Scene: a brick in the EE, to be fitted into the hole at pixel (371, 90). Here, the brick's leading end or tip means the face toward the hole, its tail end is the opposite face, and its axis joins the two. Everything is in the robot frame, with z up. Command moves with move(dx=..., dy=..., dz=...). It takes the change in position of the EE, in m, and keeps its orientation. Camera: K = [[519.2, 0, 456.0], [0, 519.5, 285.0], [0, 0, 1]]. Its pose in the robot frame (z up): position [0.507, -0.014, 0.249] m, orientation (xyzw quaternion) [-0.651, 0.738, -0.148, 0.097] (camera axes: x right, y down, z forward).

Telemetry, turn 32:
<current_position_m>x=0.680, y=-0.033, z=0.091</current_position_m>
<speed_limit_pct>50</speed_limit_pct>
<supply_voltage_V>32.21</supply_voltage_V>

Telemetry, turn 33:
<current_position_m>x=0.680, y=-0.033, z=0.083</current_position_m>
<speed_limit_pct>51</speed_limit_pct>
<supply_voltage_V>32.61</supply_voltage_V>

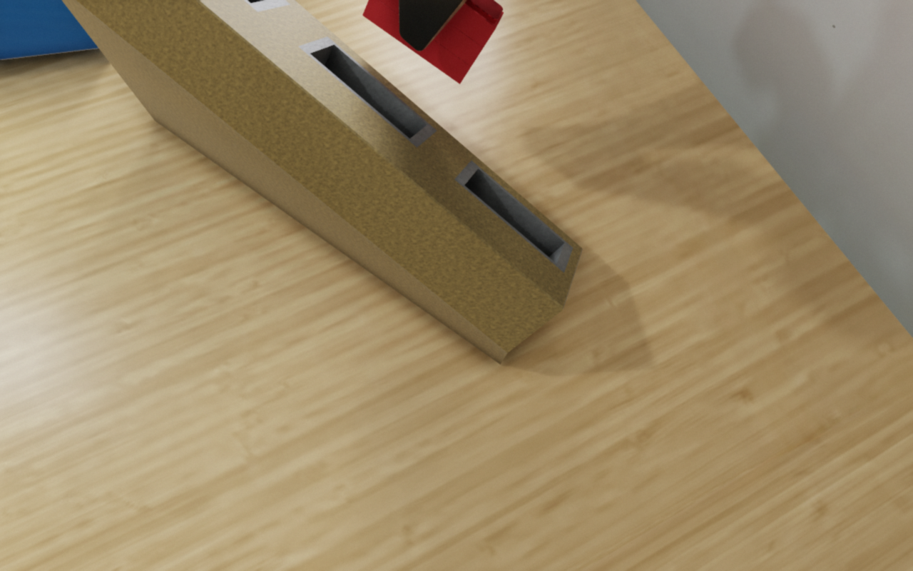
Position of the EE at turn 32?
x=0.680, y=-0.033, z=0.091
